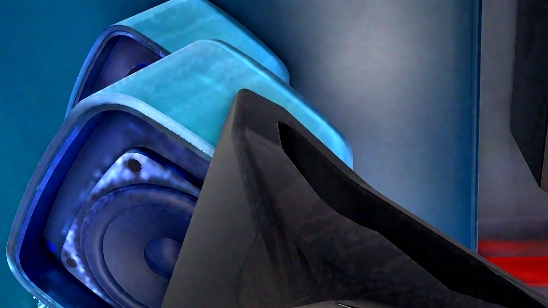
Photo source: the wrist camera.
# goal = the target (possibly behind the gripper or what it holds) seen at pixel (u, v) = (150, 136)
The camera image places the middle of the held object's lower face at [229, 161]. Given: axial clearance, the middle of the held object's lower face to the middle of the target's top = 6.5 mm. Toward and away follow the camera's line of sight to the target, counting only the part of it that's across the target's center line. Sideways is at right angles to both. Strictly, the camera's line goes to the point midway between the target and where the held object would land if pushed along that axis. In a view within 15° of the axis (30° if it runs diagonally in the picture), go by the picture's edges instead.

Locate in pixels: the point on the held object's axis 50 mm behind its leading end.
[180, 240]

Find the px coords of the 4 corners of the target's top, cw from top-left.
[109, 3], [273, 137], [181, 235], [52, 138]

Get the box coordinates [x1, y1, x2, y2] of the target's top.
[52, 3, 273, 235]

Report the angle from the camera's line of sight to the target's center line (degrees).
41.4 degrees

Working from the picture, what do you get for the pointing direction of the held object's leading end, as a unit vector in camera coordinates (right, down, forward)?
[0.24, -0.45, 0.86]

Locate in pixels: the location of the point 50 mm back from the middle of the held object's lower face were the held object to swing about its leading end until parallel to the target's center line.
[170, 252]

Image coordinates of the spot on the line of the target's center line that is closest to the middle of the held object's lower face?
[142, 144]

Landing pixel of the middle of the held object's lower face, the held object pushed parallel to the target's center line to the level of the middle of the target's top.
[234, 152]

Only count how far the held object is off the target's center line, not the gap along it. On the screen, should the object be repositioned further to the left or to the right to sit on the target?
It should be repositioned further to the left.

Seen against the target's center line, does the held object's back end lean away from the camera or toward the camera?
toward

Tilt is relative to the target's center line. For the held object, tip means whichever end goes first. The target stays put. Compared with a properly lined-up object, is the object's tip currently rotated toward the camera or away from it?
The tip is rotated 7.1° away from the camera.
